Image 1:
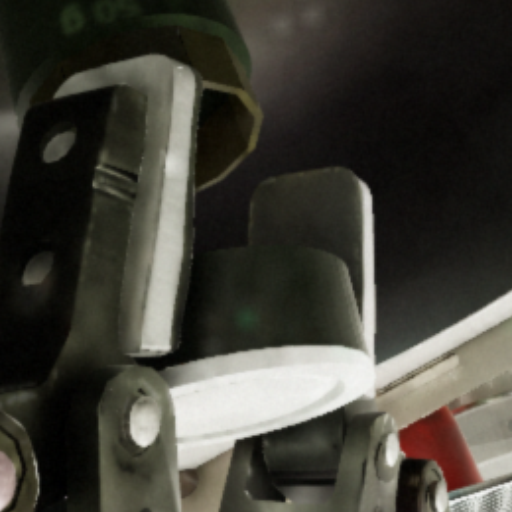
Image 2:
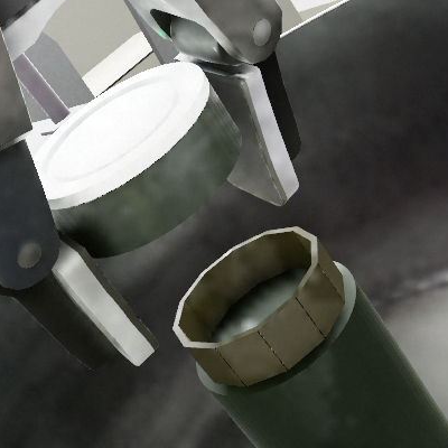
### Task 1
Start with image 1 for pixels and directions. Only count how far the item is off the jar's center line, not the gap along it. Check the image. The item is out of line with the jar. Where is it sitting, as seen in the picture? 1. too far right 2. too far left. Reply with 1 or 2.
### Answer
1

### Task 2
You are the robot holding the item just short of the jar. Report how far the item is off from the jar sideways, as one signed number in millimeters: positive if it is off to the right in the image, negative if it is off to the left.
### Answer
+1 mm

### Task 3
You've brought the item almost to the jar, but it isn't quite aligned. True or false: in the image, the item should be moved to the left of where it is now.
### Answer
True

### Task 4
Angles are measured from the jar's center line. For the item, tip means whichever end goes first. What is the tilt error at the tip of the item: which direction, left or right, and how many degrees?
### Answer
Right, 7.5°

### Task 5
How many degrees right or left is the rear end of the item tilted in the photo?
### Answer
7.5° left.

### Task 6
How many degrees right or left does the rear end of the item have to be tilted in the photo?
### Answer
7.5° right.

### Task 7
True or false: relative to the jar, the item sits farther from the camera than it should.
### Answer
False

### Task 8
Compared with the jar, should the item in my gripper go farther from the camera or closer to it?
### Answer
It should go farther from the camera.

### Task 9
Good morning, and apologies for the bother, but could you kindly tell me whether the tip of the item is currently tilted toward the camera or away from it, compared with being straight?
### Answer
Toward

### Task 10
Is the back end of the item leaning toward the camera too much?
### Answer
No

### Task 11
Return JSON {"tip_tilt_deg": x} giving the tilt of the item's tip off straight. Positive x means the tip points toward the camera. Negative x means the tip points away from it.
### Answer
{"tip_tilt_deg": 2.8}
